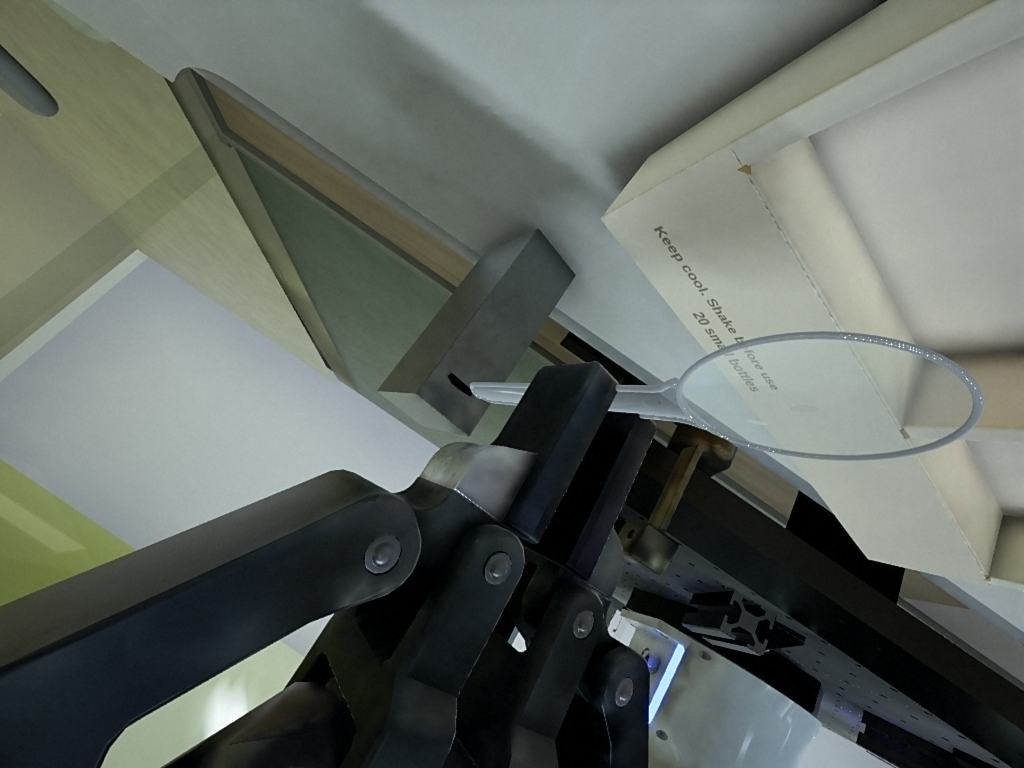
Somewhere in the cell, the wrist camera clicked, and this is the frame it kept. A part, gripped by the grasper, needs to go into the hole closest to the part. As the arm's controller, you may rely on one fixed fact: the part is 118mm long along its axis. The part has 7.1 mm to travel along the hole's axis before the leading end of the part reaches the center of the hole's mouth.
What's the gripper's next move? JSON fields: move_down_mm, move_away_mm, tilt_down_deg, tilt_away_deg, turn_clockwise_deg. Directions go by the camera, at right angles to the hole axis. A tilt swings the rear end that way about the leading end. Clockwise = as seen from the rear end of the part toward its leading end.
{"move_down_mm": -2.5, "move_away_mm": -2.3, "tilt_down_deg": 0, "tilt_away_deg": -1, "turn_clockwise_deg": 0}

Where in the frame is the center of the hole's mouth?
(460, 385)

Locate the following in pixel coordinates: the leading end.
(475, 393)

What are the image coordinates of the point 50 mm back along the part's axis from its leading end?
(576, 398)

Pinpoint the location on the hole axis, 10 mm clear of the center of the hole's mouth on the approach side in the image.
(474, 385)

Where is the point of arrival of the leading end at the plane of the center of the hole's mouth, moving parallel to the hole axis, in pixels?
(465, 392)
